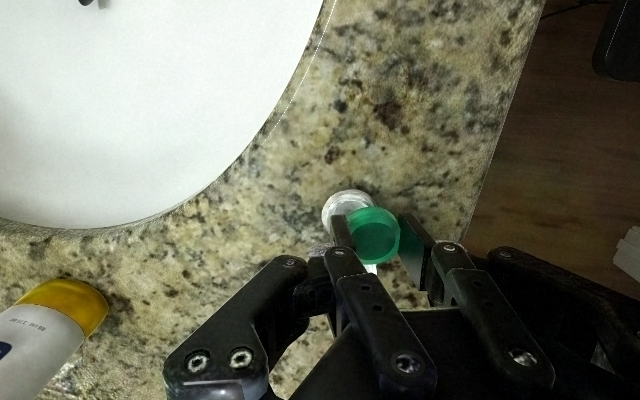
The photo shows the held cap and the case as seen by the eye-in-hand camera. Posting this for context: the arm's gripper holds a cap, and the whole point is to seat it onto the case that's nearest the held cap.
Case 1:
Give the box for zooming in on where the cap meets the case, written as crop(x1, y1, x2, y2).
crop(290, 150, 450, 310)
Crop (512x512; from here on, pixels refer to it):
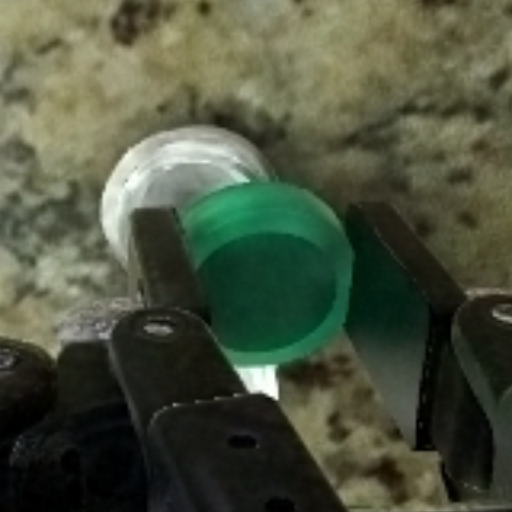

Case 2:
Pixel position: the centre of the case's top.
[196, 228]

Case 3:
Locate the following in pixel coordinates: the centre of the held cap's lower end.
[252, 260]

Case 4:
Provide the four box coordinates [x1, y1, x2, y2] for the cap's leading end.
[157, 179, 345, 334]

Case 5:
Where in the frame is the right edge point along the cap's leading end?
[345, 241]

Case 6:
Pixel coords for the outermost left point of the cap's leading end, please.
[159, 278]

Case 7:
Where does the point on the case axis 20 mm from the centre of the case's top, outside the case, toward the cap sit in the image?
[203, 286]

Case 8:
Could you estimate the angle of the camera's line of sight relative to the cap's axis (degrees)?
37.2

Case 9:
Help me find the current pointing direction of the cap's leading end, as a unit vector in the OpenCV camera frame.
[-0.06, -0.50, 0.86]

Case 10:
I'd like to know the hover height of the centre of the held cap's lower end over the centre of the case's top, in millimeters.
7.5

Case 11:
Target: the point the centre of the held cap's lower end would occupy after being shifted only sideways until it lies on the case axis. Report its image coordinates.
[198, 248]

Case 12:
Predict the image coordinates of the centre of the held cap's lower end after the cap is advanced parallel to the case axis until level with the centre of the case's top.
[247, 239]

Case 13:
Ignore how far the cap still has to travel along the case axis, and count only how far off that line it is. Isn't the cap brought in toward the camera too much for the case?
No

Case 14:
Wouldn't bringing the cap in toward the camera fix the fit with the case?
Yes

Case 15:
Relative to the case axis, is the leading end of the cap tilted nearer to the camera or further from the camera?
Nearer

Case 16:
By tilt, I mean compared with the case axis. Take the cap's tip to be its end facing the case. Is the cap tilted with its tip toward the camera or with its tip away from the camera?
It's tilted 8.3° with its tip toward the camera.

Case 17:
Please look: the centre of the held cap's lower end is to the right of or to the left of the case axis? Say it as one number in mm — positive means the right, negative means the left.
8.2
